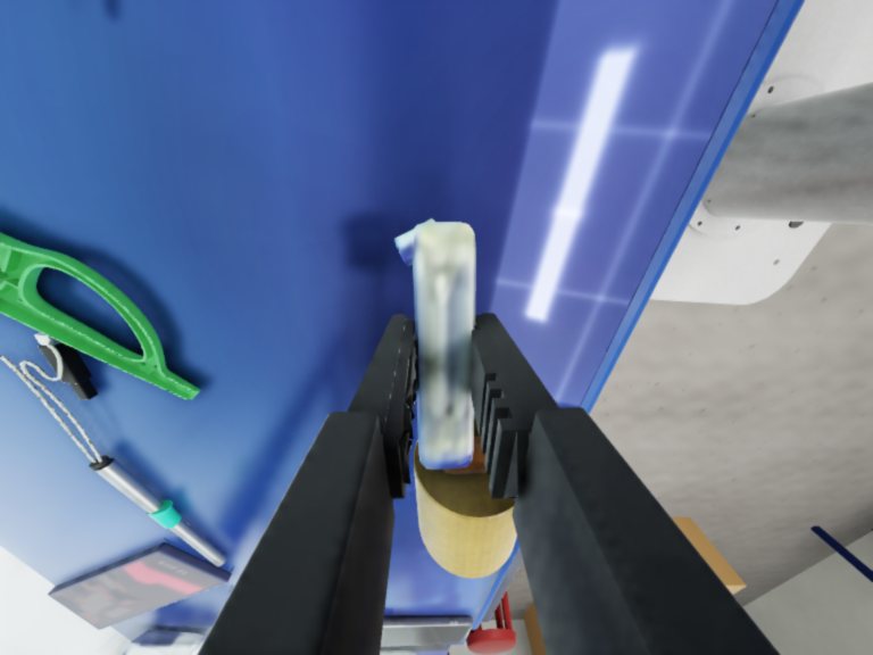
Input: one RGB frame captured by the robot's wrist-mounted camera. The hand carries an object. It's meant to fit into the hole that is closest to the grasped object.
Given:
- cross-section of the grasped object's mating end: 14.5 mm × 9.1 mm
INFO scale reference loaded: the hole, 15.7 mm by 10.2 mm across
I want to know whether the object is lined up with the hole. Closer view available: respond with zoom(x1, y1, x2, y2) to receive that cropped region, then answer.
zoom(340, 240, 640, 540)
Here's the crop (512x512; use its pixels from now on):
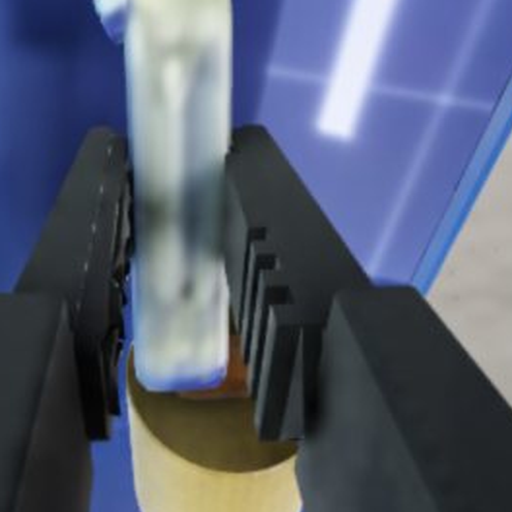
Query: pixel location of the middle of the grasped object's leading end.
(180, 377)
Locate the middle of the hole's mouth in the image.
(224, 364)
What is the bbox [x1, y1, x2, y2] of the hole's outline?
[175, 336, 278, 396]
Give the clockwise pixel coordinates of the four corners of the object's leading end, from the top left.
(140, 362), (216, 358), (225, 393), (139, 397)
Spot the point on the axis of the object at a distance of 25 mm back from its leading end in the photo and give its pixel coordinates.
(178, 228)
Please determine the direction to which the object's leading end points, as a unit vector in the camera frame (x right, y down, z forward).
[0.02, 0.99, 0.16]
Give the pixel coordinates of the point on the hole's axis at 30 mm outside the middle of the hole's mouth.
(235, 219)
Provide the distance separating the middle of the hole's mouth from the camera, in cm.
8.2 cm
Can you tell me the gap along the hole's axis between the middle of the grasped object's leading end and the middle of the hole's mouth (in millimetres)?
1.1
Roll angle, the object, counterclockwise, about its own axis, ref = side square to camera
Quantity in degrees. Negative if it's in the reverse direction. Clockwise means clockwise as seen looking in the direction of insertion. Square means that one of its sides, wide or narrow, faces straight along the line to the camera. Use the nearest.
3.7
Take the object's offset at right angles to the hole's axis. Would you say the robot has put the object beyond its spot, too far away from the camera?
No
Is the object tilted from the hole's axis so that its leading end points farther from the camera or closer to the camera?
Closer
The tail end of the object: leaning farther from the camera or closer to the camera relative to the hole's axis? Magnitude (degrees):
17.8° farther
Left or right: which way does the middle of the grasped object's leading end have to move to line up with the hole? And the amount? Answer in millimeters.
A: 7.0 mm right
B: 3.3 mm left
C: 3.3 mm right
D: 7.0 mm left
A
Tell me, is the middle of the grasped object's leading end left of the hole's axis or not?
Yes
